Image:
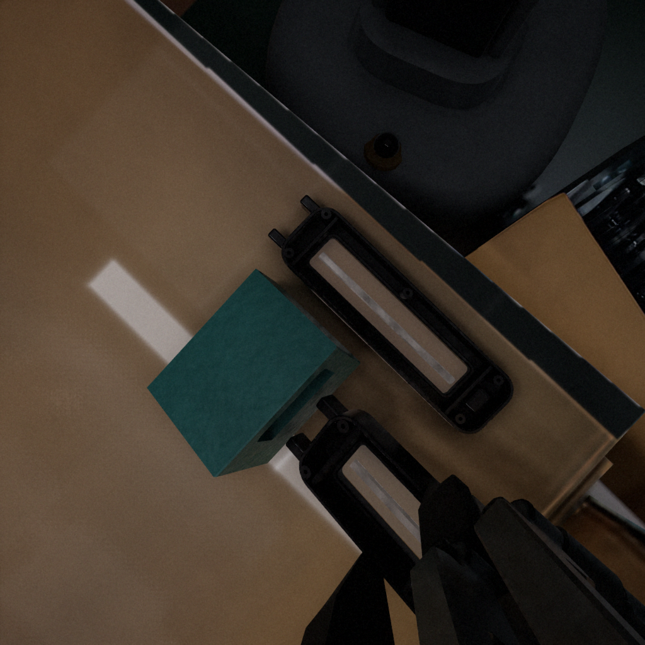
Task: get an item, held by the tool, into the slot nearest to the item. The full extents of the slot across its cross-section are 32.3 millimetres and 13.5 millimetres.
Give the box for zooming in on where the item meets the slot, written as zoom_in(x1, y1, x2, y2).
zoom_in(180, 300, 450, 570)
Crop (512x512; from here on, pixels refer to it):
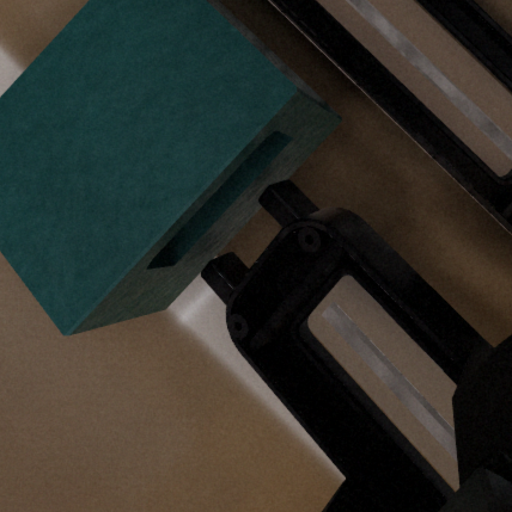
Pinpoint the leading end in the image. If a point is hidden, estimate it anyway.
x=243, y=225
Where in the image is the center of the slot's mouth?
x=221, y=201
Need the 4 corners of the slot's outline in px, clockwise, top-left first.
x=273, y=129, x=293, y=137, x=174, y=265, x=142, y=270
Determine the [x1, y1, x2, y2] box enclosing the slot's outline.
[142, 129, 293, 270]
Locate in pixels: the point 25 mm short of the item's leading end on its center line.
x=336, y=326
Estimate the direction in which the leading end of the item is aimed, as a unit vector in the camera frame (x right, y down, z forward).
[-0.68, -0.63, 0.38]
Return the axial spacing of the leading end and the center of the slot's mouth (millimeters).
2.6
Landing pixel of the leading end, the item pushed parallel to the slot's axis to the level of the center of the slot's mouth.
x=234, y=215
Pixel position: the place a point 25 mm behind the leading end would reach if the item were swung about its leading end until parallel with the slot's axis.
x=336, y=326
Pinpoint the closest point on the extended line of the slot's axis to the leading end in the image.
x=231, y=211
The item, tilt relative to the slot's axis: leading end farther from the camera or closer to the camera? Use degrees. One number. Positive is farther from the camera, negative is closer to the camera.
+1
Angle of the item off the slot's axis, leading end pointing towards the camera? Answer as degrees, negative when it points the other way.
-1
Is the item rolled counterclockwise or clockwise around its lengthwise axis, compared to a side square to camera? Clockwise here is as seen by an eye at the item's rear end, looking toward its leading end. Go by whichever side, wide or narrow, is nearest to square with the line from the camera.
counterclockwise
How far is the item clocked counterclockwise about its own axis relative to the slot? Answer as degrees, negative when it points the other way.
+17
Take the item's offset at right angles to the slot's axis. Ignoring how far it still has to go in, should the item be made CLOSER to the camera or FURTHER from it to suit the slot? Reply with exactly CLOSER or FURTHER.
CLOSER
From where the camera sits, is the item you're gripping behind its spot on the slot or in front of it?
Behind
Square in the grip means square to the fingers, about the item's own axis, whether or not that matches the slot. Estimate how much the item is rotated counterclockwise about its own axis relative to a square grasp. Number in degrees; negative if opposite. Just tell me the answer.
+11
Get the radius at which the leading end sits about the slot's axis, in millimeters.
14.8
